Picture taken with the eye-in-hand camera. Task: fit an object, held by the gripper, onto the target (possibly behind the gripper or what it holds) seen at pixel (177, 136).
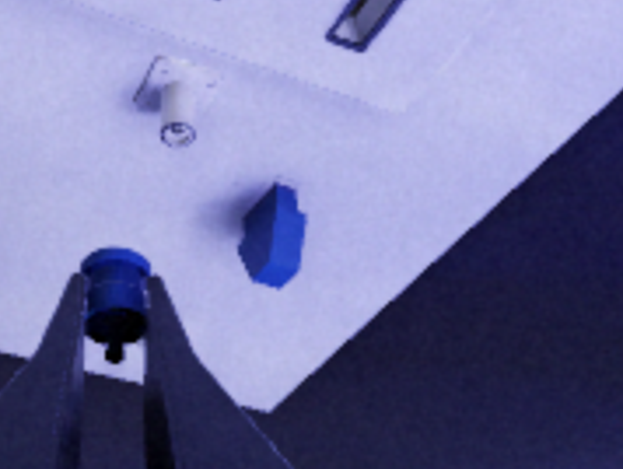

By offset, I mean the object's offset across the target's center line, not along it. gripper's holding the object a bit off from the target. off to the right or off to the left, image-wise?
to the left
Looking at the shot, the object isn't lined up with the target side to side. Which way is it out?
Left
